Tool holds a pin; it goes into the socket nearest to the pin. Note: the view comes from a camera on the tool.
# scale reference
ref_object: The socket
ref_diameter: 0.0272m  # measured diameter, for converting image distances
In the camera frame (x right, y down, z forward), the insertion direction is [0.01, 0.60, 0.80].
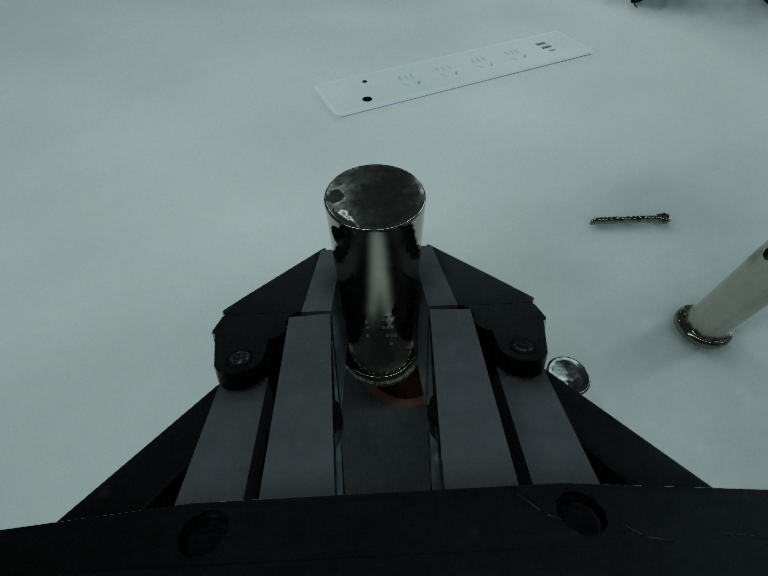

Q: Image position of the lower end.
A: (380, 350)

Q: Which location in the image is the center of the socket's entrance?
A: (405, 362)

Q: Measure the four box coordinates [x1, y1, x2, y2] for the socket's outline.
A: [367, 330, 442, 398]

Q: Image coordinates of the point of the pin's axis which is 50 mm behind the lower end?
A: (376, 245)

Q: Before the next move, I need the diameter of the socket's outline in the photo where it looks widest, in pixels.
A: 75 px

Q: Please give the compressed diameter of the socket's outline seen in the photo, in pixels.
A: 68 px

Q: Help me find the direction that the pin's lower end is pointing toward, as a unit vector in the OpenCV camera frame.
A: [0.01, 0.60, 0.80]

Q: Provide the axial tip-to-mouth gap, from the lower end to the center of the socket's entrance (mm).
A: 14.7 mm

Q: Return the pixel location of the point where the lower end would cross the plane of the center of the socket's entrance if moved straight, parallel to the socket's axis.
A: (381, 370)

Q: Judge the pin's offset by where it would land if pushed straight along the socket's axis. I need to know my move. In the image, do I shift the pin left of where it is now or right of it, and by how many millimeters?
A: Right of it, 8.5 mm

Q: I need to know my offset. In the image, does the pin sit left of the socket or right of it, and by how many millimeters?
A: Left of it, 8.5 mm

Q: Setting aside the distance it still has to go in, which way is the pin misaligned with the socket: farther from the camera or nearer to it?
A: Nearer

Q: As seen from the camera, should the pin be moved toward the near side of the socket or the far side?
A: far

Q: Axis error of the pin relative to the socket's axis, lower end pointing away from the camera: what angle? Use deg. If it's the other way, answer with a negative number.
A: 0

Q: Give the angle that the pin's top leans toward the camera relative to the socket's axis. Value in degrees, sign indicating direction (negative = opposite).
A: 0

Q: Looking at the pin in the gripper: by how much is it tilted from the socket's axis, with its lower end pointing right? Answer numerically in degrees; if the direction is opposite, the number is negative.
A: 0
